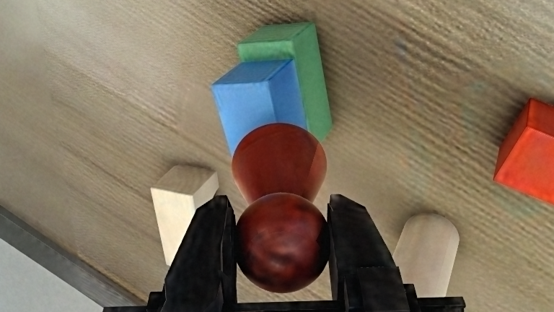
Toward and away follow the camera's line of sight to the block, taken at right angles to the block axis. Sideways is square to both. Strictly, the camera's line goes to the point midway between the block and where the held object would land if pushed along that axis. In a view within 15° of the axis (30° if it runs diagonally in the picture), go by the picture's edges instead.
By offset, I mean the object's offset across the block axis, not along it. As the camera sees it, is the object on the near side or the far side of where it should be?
the near side
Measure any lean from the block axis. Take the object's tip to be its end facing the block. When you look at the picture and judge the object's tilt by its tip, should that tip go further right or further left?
The tip should go further right.
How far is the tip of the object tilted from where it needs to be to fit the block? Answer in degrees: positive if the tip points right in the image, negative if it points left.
-16°
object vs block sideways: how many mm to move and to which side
14.1 mm, left
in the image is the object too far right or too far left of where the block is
too far right
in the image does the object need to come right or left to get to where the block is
left
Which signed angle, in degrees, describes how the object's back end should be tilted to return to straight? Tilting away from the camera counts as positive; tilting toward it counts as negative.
+20°
